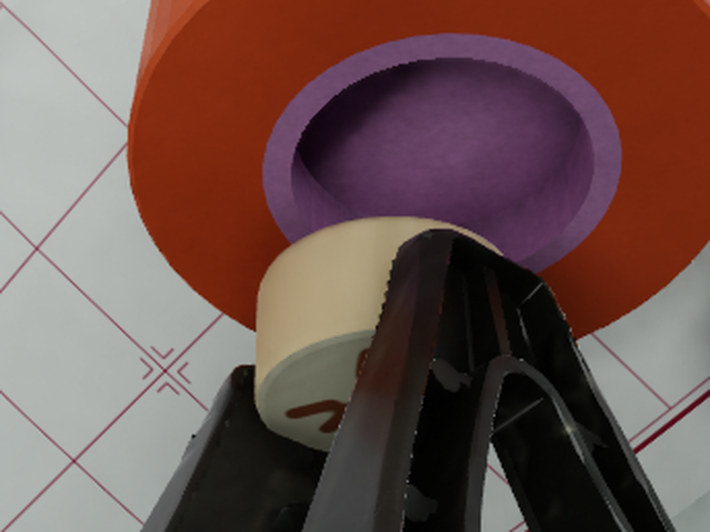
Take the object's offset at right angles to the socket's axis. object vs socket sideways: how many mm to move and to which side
5.8 mm, right
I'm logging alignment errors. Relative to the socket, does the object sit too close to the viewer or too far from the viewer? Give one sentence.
It sits too far from the viewer.
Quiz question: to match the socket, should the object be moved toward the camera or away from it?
Toward it
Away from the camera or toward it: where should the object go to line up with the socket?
Toward it
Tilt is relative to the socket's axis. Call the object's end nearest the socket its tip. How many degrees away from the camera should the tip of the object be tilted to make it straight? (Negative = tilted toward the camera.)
6.0°
